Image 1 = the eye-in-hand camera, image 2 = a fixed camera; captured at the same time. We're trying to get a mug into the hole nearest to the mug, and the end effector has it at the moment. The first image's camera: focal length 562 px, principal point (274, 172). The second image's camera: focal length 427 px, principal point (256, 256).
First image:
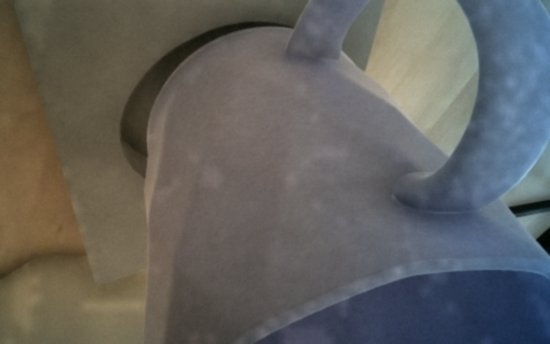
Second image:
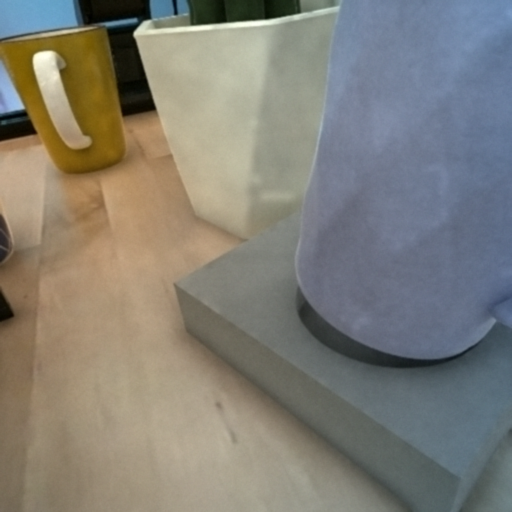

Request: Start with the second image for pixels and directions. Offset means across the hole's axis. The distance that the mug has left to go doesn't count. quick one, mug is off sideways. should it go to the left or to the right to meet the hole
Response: to the right
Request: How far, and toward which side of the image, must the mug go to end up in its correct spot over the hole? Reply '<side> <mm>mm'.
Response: right 0.9mm
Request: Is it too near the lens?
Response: Yes
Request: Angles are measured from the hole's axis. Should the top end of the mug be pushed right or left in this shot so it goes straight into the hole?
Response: Left.
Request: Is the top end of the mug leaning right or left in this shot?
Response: Right.
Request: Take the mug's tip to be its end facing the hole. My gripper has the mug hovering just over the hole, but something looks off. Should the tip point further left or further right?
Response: Further right.
